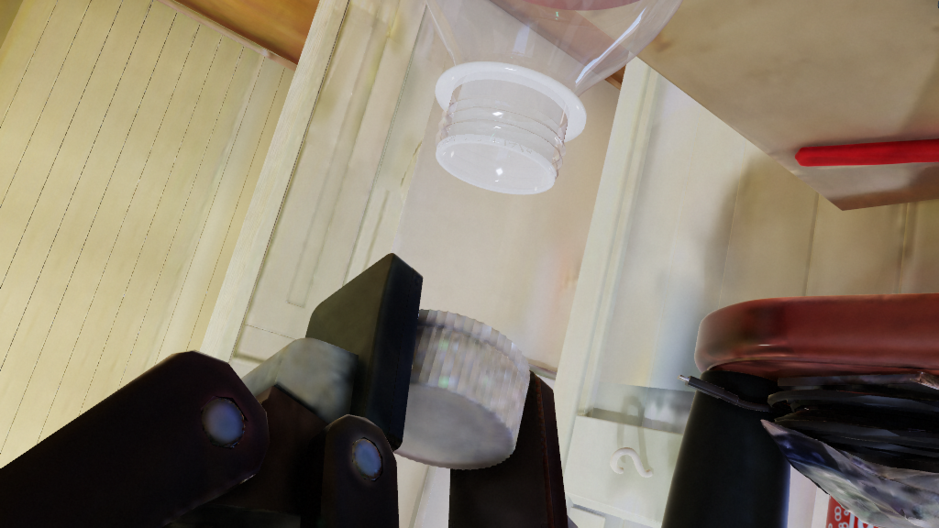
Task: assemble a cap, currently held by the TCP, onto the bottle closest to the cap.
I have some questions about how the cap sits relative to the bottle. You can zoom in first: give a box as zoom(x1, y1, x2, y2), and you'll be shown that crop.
zoom(250, 70, 670, 490)
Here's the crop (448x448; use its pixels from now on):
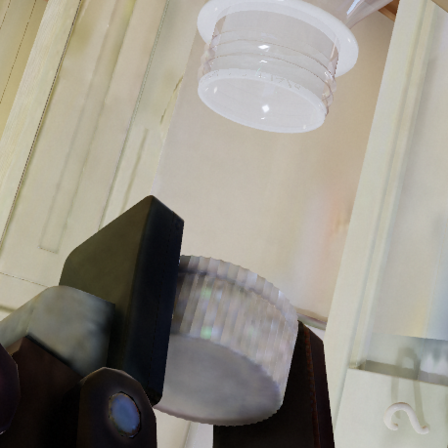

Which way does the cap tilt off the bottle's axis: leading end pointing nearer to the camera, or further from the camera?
further

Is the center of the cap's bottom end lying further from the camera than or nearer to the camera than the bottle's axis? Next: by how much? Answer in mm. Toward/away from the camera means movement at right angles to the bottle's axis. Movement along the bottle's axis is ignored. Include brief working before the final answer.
Leading end at (212, 308), bottle at (260, 106)
Gap along the axis ≈ 39.8 mm
Pushed straight on, it lands at (265, 100)
Its miss has a component of 7.0 px nearer to the camera
Scale that way ≈ 2.04 px/mm
Offset = 7.0 / 2.04 = 3.4 mm
So: nearer, 3.4 mm
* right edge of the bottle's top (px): (324, 123)
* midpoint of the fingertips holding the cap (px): (201, 294)
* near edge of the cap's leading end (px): (226, 258)
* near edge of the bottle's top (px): (267, 79)
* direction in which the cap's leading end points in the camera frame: [0.21, -0.73, 0.65]
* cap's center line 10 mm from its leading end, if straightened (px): (197, 365)
